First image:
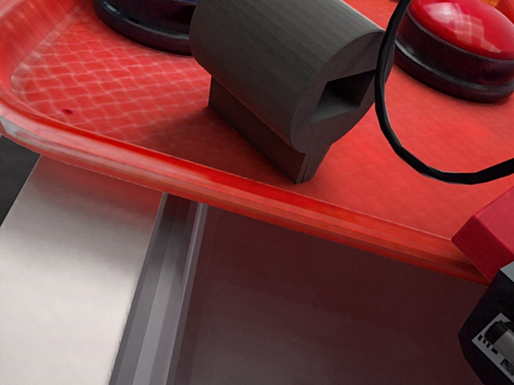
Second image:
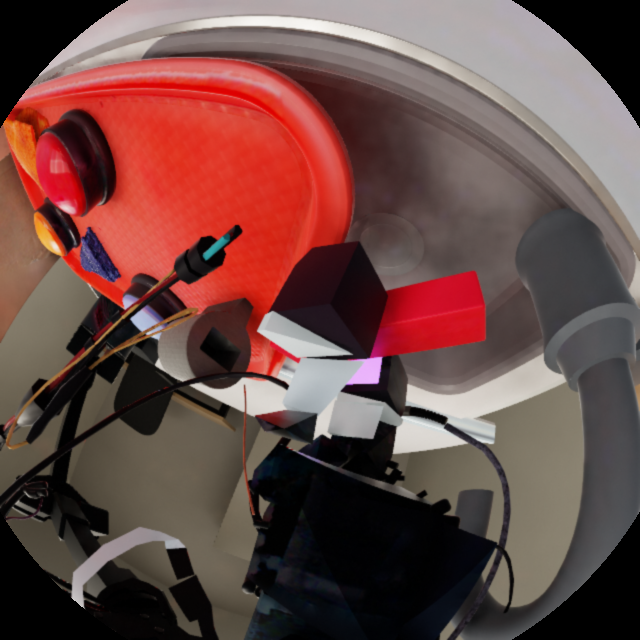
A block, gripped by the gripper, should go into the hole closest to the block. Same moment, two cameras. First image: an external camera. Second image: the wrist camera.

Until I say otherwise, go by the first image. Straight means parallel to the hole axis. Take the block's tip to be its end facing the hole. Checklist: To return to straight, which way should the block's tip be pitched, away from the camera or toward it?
The tip should be pitched 4° away from the camera.

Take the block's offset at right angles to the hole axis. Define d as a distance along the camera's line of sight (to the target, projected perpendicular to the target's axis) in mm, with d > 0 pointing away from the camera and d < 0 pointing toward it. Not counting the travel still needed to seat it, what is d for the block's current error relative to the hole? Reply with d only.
3.0

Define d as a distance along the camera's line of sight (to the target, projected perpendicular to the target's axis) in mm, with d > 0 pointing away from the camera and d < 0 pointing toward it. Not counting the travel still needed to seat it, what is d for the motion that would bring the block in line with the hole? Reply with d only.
-3.0

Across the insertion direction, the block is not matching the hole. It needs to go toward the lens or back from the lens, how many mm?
Toward the lens, 3.0 mm.

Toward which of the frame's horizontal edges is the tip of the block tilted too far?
Toward the top edge

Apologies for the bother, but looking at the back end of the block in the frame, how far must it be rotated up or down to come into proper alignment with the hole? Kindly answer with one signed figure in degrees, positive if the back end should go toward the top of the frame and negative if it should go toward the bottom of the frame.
+6°

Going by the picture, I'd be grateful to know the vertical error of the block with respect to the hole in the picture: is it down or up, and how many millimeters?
Down, 0.8 mm
